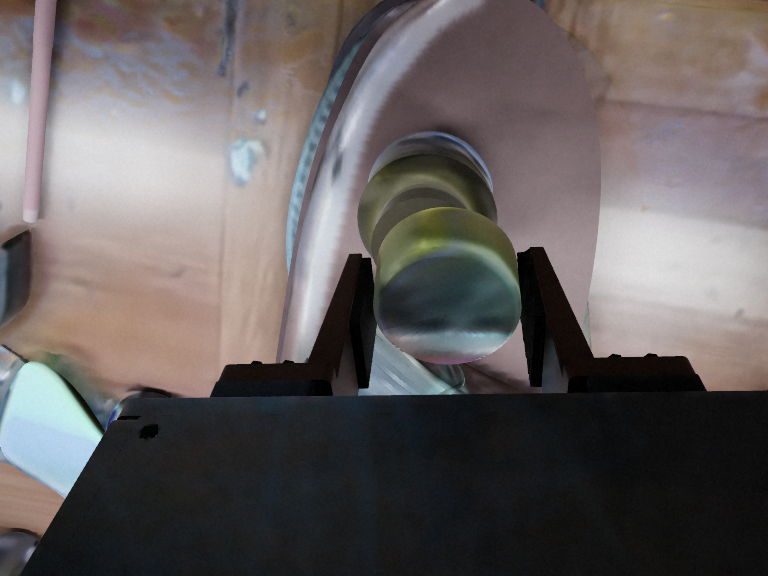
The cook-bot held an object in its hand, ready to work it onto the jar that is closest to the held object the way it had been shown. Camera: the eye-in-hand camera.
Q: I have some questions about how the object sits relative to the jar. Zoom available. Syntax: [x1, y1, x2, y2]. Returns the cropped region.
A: [350, 110, 630, 390]
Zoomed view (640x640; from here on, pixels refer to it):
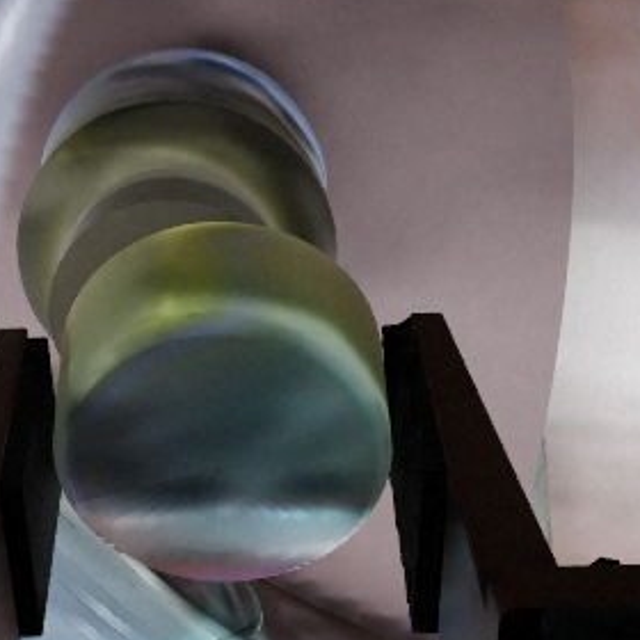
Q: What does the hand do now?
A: Tilt the object's tail end 14° nearer to the camera, pivoting on its leading end. Shift the object 7.9 mm to the left. Then slide it straight on.
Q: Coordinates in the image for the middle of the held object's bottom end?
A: (220, 364)
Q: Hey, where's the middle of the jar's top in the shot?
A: (169, 316)
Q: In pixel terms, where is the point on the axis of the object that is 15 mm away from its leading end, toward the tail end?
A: (221, 429)
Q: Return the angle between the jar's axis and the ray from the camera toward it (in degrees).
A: 21
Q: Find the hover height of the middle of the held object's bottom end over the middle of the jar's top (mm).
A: 15.8
